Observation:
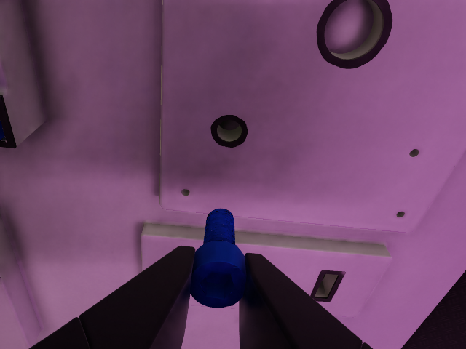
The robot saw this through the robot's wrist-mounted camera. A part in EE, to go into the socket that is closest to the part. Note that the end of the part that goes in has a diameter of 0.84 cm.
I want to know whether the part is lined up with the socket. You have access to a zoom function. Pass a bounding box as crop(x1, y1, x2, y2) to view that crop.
crop(70, 99, 320, 349)
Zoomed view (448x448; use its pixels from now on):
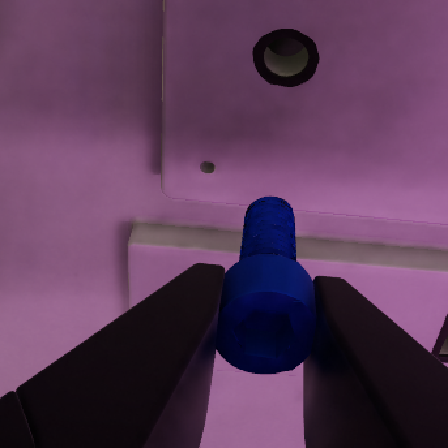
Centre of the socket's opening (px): (286, 58)
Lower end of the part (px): (269, 217)
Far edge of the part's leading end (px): (269, 239)
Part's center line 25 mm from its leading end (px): (270, 318)
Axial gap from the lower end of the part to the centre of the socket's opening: 3.01 cm
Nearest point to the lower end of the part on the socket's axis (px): (286, 147)
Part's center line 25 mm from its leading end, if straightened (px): (265, 348)
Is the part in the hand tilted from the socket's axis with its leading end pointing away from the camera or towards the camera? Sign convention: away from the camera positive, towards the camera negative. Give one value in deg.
12
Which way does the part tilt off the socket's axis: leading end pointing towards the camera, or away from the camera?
Away
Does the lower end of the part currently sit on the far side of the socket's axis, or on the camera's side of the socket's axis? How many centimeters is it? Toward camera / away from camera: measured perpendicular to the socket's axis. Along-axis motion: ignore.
Far side, 1.44 cm
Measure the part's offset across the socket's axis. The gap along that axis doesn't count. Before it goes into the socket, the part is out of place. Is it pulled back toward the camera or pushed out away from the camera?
Pushed out
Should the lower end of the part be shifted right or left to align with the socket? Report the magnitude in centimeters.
Right, 0.25 cm
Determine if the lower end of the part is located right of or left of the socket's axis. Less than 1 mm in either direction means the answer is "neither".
Left
